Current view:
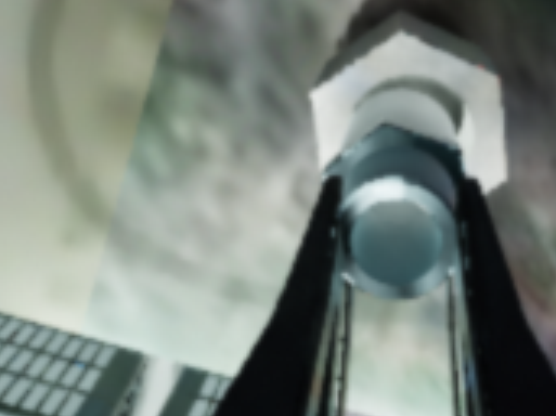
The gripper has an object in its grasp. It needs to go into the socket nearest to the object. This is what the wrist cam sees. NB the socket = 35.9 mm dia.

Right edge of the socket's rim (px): (473, 133)
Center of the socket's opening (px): (410, 136)

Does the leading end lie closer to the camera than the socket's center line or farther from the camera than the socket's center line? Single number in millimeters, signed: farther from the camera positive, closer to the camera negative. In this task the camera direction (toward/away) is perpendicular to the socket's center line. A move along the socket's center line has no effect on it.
1.3

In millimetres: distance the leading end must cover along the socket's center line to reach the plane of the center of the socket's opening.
Unclear at this size: probably 0 to 6 mm. A closer look would settle it.
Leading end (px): (400, 142)
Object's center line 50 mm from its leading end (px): (397, 217)

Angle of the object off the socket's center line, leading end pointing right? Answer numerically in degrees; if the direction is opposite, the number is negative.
1
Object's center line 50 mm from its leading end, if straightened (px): (402, 220)

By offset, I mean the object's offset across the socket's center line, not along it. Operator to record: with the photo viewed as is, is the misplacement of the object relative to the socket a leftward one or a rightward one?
Leftward
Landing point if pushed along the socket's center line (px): (400, 141)
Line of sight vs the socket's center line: 18 deg
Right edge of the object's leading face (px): (455, 140)
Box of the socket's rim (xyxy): [346, 75, 473, 196]
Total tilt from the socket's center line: 1 deg
